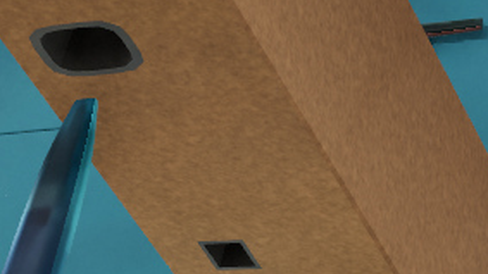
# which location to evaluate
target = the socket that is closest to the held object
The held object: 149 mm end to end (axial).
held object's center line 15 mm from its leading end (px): (58, 191)
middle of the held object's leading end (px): (86, 101)
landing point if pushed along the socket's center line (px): (100, 60)
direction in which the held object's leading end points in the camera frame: [0.28, -0.76, 0.58]
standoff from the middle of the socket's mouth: 0.0073 m
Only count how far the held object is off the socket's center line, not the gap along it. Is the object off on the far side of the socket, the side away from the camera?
Yes
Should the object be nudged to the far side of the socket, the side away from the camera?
No
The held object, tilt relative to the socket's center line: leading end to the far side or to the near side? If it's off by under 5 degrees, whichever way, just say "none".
none
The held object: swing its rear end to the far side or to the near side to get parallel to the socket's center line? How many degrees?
near side, 0.9 degrees
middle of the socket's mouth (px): (85, 49)
